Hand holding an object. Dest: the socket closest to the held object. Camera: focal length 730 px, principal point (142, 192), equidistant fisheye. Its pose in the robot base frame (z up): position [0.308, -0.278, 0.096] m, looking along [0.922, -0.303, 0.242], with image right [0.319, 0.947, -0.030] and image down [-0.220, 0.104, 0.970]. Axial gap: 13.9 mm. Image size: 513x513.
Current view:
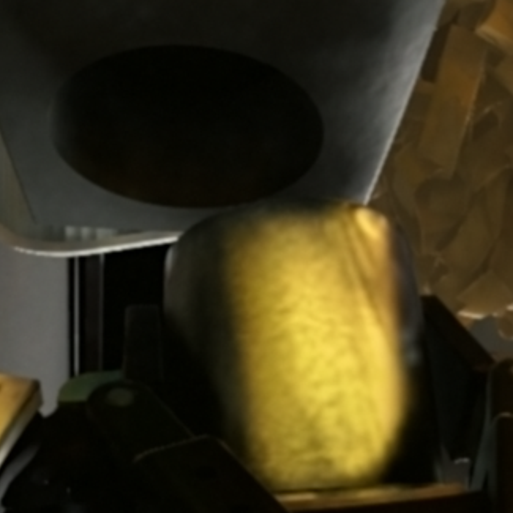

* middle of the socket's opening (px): (185, 139)
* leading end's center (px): (287, 250)
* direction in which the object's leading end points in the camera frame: [0.01, -0.88, 0.48]
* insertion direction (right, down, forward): [0.09, -0.86, 0.50]
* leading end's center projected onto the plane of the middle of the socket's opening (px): (286, 198)
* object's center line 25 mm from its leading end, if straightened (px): (287, 353)
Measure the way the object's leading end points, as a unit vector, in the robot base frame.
[0.64, -0.22, -0.74]
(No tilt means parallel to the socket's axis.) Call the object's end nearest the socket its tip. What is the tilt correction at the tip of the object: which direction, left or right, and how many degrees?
Right, 4°
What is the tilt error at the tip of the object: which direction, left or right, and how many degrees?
Left, 4°
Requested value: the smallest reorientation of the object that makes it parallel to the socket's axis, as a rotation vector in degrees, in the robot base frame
[2, -2, 3]
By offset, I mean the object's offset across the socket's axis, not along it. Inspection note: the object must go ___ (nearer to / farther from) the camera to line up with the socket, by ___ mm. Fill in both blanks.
Nearer to, 24 mm
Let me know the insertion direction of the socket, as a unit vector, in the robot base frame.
[0.68, -0.16, -0.72]
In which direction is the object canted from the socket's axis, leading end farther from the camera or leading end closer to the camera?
closer
